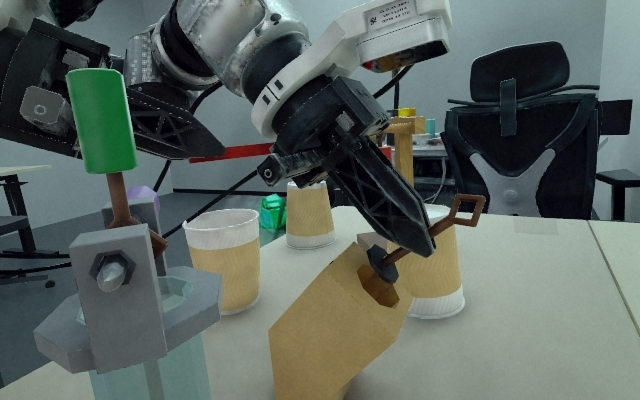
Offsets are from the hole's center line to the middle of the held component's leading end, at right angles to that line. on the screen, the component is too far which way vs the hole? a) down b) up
b

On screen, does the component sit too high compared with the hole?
Yes

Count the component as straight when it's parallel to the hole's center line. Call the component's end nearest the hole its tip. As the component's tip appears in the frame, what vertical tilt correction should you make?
Tip tilted down

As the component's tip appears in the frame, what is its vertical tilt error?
Tip tilted up

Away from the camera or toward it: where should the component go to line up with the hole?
Toward it

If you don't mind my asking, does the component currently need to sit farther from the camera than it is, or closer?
closer

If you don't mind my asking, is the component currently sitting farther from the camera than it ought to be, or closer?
farther
